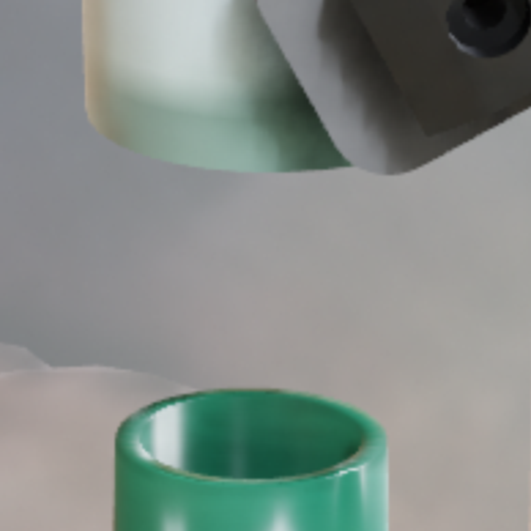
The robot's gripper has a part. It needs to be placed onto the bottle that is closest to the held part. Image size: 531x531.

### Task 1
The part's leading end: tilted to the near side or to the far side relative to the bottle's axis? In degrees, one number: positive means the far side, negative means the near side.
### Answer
+1

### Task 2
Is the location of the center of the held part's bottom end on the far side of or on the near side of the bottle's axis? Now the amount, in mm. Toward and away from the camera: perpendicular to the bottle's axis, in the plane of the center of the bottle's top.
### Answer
Far side, 1 mm

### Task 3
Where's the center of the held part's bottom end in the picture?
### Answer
(281, 102)

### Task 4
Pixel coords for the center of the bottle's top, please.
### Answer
(251, 437)

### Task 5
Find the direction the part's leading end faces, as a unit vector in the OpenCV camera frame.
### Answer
[0.02, 0.91, 0.41]

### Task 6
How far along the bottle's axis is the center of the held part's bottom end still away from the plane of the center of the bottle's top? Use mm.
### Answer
28 mm

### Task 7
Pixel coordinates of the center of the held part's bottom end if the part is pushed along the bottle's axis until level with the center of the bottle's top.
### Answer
(279, 434)

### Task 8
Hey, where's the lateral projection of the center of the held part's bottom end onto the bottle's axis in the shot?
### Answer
(252, 104)
